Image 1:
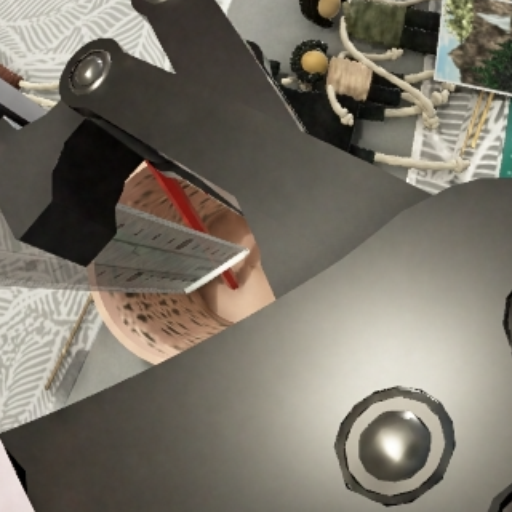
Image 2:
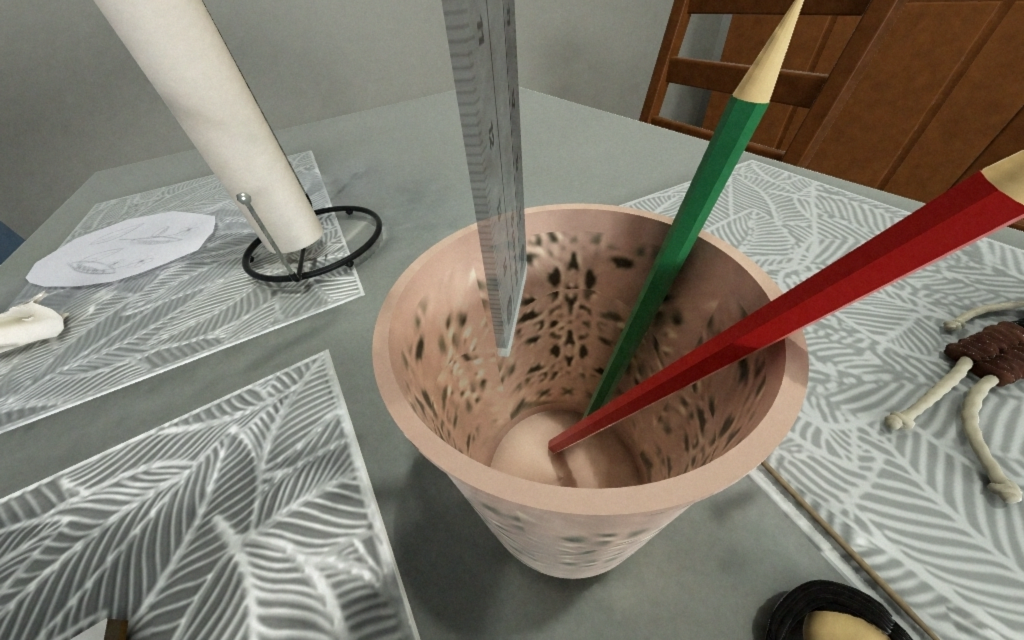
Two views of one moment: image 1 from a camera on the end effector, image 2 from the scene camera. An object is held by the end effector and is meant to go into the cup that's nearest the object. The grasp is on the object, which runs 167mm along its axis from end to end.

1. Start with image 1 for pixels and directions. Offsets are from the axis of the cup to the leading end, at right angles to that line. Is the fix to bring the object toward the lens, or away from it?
Away from the lens, 13.3 mm.
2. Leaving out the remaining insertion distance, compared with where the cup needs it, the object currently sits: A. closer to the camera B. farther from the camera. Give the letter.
A
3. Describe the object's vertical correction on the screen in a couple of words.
Move it up
